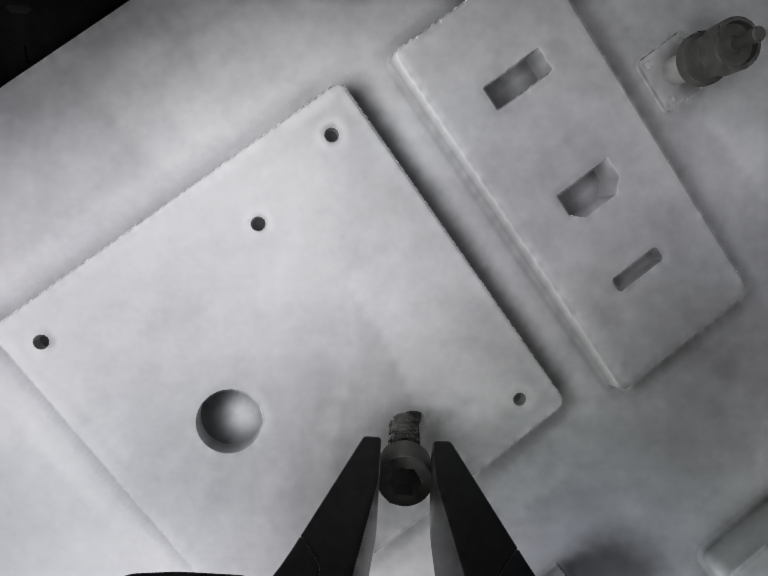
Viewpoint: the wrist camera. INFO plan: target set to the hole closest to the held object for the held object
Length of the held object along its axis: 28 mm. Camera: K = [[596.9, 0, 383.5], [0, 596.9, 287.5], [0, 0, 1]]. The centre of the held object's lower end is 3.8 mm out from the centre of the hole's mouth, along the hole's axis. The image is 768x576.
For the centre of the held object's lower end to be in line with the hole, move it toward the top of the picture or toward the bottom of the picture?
Down
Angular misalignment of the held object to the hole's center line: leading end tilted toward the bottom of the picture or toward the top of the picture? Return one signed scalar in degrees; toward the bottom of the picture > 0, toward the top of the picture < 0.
-9
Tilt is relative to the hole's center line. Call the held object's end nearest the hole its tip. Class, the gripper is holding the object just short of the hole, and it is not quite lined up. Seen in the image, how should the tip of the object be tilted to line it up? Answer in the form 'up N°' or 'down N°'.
down 9°
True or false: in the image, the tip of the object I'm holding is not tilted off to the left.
True
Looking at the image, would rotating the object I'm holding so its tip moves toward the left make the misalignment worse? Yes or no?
No
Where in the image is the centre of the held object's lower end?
x=403, y=425
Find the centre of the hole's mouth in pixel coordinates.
x=412, y=426
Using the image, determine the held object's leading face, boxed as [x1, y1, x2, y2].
[388, 411, 418, 439]
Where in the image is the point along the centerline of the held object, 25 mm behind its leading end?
x=404, y=474
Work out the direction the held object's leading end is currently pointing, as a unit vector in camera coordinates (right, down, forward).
[0.02, -0.23, 0.97]
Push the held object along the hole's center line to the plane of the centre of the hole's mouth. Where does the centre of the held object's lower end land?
x=401, y=421
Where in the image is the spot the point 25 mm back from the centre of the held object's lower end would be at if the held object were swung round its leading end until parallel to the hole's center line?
x=423, y=458
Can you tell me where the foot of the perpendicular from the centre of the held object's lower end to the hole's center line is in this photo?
x=415, y=430
